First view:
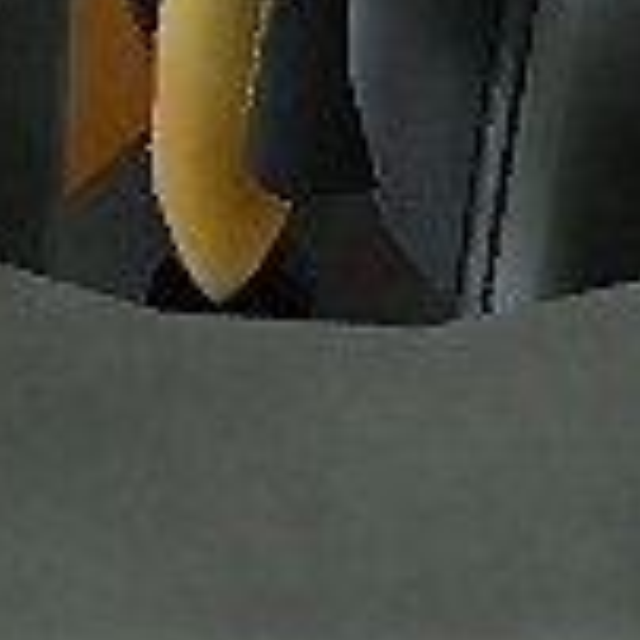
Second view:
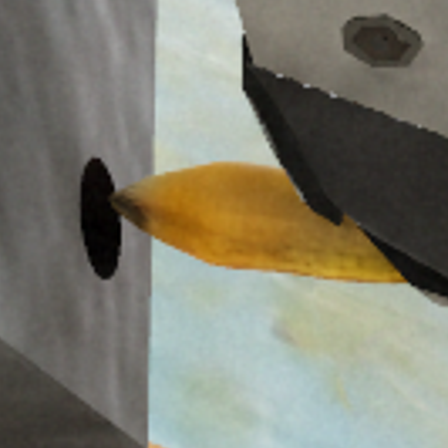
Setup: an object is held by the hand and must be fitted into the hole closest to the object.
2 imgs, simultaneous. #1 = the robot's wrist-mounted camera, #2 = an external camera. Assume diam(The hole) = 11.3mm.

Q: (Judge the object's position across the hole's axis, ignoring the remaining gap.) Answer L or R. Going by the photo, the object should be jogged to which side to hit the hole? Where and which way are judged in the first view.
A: R
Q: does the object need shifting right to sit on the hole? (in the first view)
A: yes
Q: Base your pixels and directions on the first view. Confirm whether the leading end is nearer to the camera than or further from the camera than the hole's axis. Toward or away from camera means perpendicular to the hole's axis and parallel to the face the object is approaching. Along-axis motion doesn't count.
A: nearer
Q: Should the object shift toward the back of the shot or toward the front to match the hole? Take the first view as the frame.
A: Toward the back
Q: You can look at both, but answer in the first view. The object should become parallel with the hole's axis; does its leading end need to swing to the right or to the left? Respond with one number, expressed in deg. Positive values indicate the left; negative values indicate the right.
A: -12
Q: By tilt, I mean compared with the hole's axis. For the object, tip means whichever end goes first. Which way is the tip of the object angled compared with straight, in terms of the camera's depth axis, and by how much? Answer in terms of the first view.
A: Toward the camera, 7°
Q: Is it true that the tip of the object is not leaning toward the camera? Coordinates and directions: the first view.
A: No
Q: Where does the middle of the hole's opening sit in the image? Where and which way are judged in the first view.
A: [232, 291]
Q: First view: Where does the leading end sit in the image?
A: [218, 302]
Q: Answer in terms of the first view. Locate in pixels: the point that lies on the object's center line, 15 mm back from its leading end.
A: [228, 125]
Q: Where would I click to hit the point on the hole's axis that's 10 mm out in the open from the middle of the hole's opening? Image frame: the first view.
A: [209, 192]
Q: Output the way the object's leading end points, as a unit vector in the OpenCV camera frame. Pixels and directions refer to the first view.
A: [-0.06, 0.83, 0.55]
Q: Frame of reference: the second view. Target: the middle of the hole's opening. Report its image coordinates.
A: [101, 218]
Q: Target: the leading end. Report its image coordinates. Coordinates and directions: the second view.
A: [108, 199]
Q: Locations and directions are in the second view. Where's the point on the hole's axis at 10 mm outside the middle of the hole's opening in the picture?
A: [205, 208]
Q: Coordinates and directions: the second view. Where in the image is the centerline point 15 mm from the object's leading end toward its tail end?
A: [262, 219]
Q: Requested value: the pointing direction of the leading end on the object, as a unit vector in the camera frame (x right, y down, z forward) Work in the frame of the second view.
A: [-0.86, -0.07, 0.50]
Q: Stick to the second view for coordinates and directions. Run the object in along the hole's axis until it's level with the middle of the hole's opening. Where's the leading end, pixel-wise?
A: [99, 199]
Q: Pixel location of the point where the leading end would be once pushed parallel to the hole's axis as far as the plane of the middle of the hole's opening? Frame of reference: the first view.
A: [220, 310]
